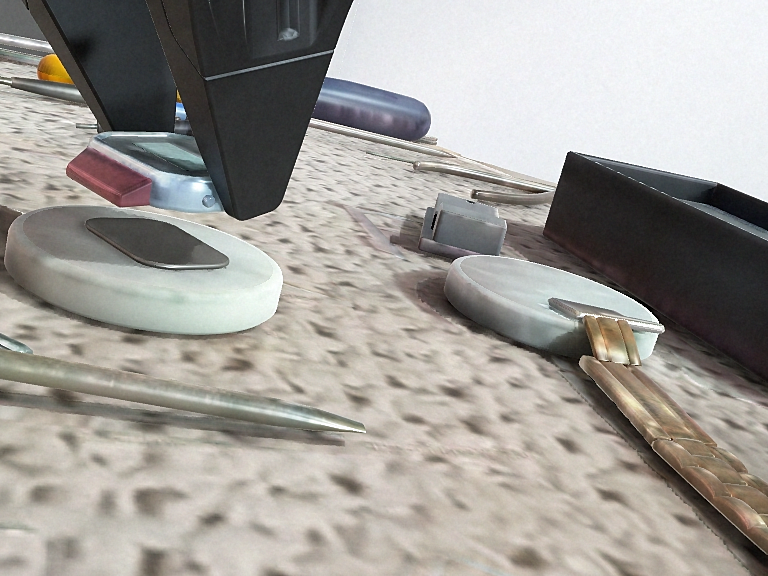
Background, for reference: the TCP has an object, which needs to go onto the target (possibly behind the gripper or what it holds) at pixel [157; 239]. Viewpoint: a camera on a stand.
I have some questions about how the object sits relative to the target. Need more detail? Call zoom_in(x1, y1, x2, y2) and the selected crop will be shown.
zoom_in(20, 40, 360, 380)
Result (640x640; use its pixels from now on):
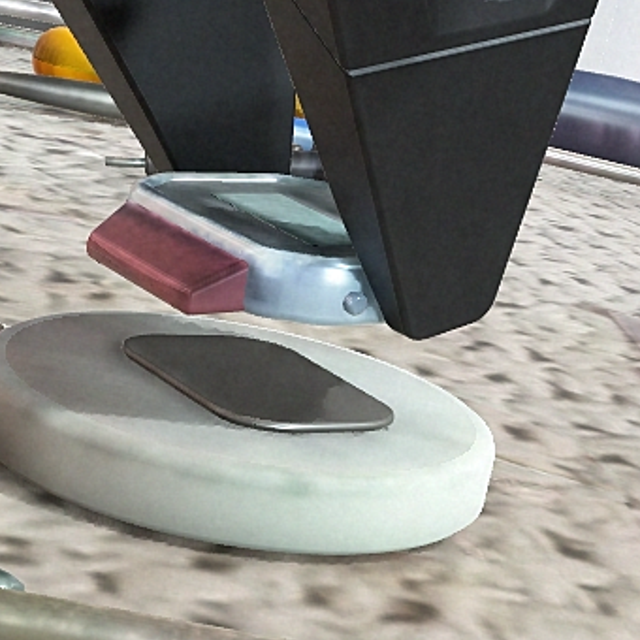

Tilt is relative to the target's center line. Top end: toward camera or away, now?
toward

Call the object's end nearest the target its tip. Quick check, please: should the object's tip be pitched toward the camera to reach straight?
Yes

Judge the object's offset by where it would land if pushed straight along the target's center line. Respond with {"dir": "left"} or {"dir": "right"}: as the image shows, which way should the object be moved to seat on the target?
{"dir": "left"}

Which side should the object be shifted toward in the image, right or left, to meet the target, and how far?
Left, 1.5 mm

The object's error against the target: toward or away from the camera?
Toward

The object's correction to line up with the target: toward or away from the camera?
Away

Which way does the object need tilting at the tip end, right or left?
Left

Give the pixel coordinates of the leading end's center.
(292, 280)

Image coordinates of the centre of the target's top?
(259, 376)

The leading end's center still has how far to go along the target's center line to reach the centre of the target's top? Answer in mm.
12.3 mm

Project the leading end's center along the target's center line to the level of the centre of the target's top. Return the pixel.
(271, 387)
